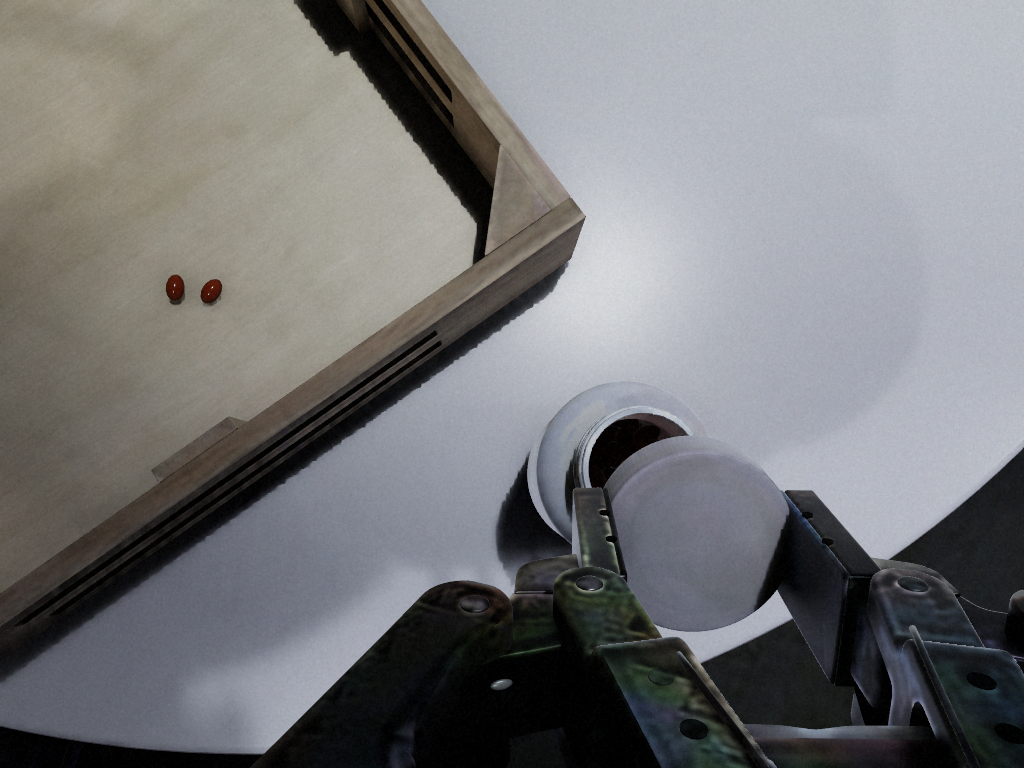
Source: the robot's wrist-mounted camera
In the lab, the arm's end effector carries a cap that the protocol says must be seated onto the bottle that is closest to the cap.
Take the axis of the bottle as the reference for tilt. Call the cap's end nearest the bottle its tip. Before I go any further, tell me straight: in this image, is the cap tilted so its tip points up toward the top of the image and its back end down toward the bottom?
Yes
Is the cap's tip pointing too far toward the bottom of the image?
No
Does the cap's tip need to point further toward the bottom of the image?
Yes
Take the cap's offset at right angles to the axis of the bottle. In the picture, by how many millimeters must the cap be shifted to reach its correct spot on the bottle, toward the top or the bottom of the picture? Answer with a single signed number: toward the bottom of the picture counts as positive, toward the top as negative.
-13 mm
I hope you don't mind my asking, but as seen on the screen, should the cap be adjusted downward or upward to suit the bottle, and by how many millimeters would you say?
Upward, 13 mm
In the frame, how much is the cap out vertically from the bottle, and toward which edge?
13 mm, toward the bottom edge
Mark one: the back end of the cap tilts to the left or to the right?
left
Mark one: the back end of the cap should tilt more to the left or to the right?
right
